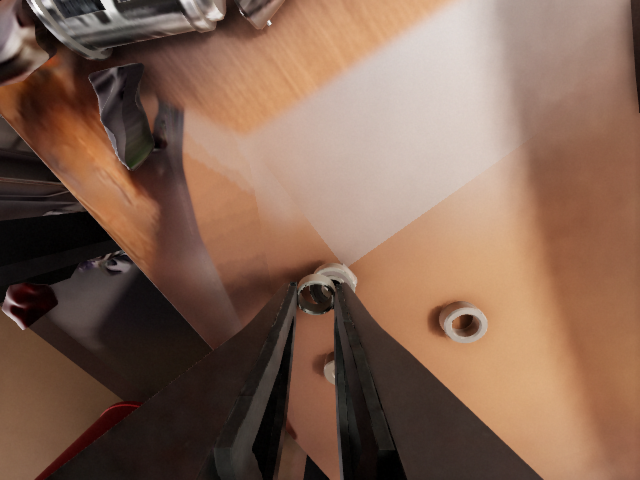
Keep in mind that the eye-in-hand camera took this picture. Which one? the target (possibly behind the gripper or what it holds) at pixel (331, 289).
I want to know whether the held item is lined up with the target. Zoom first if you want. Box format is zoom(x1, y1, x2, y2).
zoom(240, 220, 360, 340)
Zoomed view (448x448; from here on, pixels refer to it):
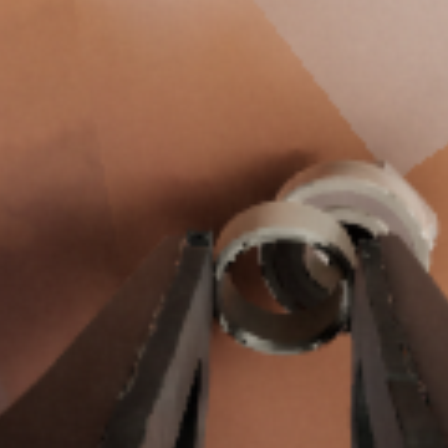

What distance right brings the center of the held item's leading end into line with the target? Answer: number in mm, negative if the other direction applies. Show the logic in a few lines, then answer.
Leading end at [284, 262], target at [343, 259]
Gap along the axis ≈ 2.7 mm
Pushed straight on, it lands at [287, 252]
Its miss has a component of 56.1 px left
Scale that way ≈ 8.0 px/mm
Offset = 56.1 / 8.0 = 7.0 mm
Answer: 7.0

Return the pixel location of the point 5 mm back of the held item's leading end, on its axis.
[283, 285]

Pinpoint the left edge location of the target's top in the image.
[258, 240]

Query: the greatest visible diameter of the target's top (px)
173

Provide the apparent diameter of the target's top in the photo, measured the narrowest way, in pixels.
156

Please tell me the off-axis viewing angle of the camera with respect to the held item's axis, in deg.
33

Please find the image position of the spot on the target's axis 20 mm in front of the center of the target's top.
[330, 349]
